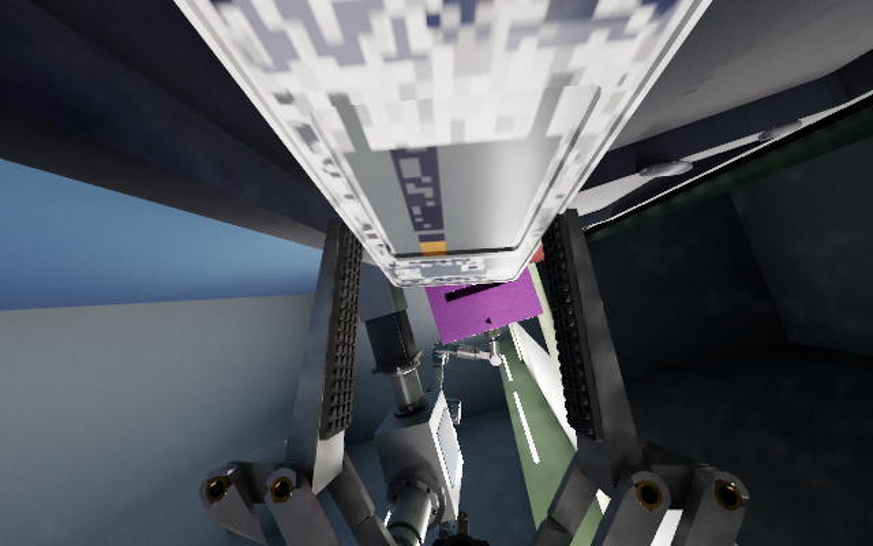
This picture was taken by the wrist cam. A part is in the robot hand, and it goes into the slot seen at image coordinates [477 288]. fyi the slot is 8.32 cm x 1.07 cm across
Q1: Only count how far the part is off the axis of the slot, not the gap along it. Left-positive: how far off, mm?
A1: 25 mm
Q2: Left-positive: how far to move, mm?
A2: -25 mm
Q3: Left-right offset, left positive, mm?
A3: 25 mm
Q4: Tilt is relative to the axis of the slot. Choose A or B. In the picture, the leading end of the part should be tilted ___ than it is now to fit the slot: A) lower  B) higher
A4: B
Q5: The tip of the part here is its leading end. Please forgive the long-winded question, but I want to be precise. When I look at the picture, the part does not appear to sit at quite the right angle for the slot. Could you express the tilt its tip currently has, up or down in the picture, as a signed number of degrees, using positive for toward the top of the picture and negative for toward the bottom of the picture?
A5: -15°
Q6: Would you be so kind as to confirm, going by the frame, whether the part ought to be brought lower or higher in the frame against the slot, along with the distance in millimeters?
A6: Lower, 3 mm
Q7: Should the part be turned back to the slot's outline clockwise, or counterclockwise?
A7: counterclockwise
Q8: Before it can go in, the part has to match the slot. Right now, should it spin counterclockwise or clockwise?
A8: counterclockwise
